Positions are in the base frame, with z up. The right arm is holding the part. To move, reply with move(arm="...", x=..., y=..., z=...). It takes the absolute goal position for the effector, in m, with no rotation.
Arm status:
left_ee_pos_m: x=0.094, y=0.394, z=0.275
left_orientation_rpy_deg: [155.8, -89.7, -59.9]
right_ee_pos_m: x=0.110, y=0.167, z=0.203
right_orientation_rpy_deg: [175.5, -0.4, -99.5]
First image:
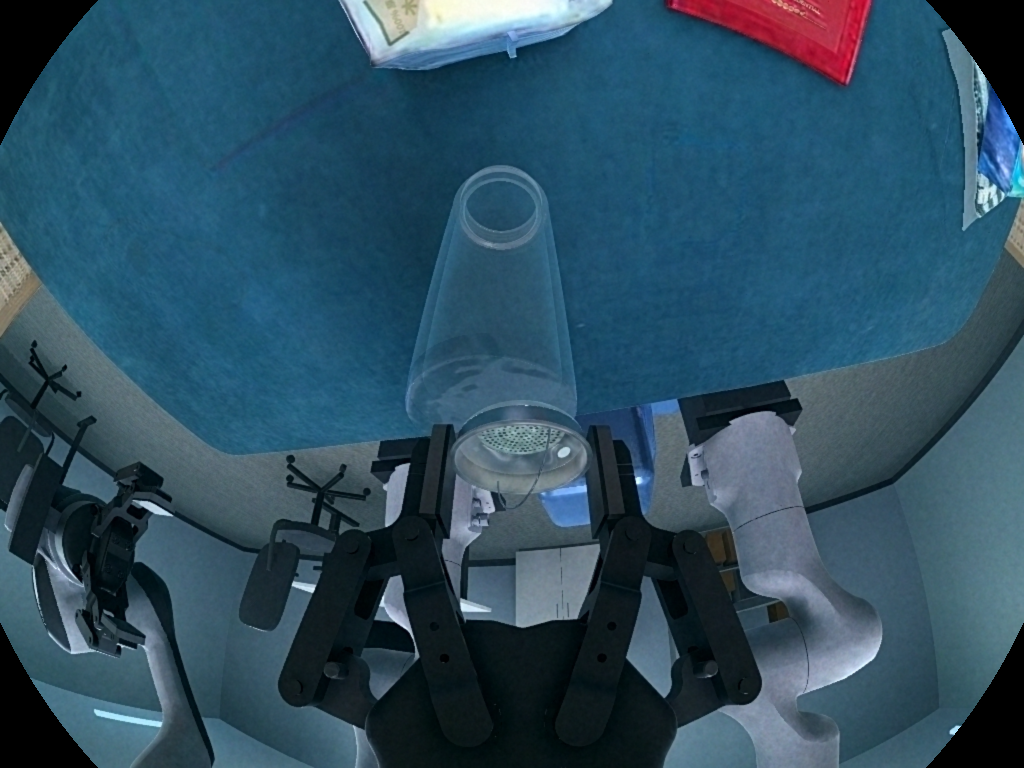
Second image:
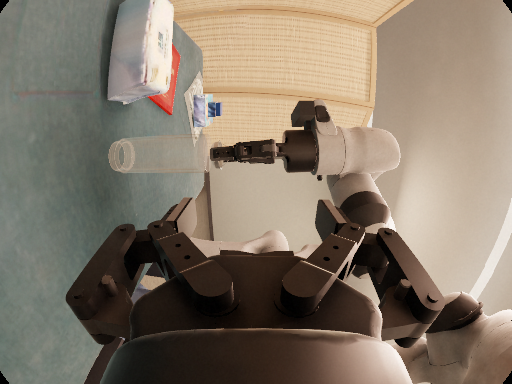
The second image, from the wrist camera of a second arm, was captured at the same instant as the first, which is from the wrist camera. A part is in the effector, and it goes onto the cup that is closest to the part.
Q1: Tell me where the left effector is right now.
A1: x=0.094, y=0.394, z=0.275
